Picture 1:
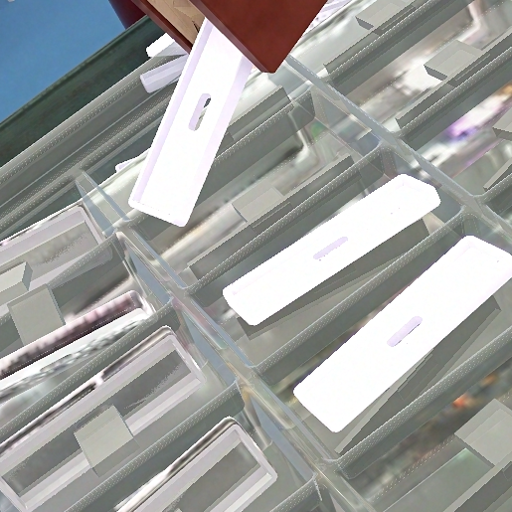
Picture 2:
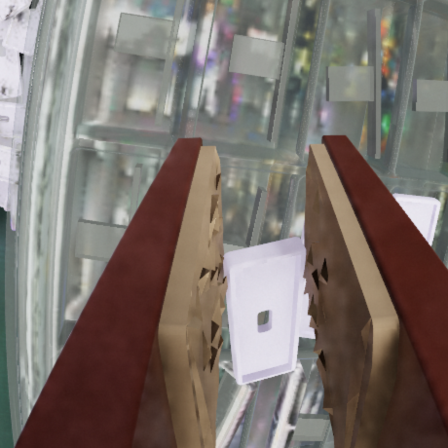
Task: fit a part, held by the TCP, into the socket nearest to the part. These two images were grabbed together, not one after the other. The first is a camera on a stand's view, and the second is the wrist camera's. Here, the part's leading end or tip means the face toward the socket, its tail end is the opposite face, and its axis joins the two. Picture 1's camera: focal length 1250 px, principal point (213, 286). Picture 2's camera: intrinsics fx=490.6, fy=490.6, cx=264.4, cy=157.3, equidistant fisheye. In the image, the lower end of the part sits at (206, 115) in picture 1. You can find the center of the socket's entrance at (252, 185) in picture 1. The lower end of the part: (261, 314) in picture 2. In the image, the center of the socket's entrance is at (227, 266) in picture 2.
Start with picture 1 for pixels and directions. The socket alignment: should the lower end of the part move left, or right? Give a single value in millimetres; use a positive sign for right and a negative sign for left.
1.0
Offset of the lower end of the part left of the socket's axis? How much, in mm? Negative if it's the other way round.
1.0
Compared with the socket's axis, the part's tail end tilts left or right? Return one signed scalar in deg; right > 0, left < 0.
-23
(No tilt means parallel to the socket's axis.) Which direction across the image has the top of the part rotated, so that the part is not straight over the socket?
Left
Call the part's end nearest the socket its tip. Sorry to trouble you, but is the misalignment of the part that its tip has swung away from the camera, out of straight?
Yes
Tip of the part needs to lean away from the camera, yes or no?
No
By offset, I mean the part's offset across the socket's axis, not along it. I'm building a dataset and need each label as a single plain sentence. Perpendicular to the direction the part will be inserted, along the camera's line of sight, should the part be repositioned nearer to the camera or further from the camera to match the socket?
It should be repositioned further from the camera.
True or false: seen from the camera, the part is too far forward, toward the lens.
True
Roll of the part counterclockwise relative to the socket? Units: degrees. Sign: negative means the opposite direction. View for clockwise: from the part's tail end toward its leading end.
18
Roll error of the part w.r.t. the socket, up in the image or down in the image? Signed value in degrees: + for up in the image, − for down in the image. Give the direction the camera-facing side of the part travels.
18
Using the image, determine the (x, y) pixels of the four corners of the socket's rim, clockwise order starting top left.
(130, 226), (315, 89), (381, 141), (183, 289)
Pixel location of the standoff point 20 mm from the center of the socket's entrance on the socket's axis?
(205, 101)
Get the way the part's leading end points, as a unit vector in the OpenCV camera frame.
[0.64, 0.26, 0.72]
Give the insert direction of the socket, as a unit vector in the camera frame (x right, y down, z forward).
[0.39, 0.61, 0.69]
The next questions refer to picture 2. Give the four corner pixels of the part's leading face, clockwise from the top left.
(221, 251), (300, 233), (290, 357), (233, 373)
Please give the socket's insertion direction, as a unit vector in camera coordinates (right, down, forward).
[-0.31, -0.16, 0.94]
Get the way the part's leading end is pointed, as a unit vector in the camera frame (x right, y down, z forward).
[-0.31, -0.56, 0.77]
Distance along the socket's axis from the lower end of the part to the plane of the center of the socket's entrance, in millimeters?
18.9 mm
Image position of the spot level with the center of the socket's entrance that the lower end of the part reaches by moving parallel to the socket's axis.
(233, 273)
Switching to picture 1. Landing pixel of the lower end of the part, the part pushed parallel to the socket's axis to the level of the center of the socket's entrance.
(250, 193)
